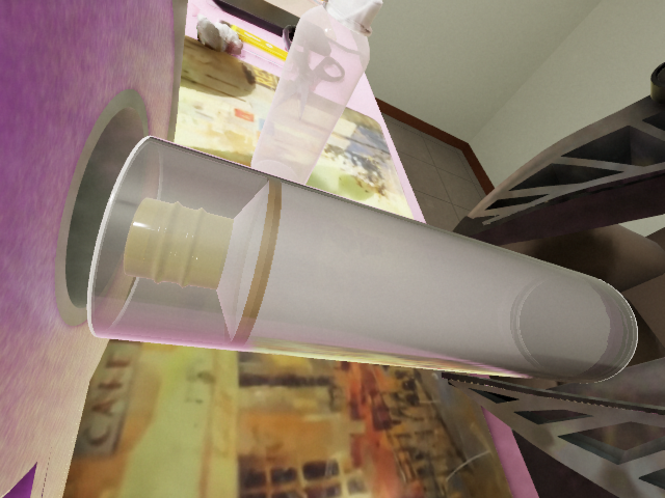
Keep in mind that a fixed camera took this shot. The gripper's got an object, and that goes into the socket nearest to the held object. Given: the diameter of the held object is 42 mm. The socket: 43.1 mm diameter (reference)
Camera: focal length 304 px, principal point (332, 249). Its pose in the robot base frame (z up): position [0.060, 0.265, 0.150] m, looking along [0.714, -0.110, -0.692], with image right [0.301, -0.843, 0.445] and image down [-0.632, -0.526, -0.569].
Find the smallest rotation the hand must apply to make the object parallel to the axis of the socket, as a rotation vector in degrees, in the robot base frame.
[1, 0, 1]
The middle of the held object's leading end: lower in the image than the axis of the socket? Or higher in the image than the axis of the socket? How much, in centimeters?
lower, 0.46 cm
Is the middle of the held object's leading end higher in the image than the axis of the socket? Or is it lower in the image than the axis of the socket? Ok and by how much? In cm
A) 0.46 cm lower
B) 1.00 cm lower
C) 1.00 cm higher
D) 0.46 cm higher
A
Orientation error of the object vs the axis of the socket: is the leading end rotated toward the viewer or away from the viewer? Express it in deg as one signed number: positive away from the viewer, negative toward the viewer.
1.4
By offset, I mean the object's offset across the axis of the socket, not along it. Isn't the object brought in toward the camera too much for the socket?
Yes
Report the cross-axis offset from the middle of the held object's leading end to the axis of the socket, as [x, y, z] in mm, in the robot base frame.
[5.5, 2.5, -0.3]
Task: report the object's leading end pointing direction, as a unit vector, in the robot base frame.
[-0.40, 0.92, -0.02]
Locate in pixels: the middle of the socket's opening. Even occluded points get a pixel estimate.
(114, 208)
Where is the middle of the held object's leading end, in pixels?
(132, 234)
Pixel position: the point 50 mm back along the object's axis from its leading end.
(342, 278)
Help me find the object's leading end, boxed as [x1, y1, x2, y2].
[86, 135, 160, 336]
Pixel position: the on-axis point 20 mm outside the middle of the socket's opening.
(210, 231)
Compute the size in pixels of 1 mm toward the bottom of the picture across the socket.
4.6
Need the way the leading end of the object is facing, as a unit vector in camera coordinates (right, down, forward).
[-0.90, -0.22, -0.37]
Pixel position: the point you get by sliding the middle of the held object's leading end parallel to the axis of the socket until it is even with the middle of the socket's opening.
(103, 228)
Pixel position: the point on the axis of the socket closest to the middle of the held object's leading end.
(140, 214)
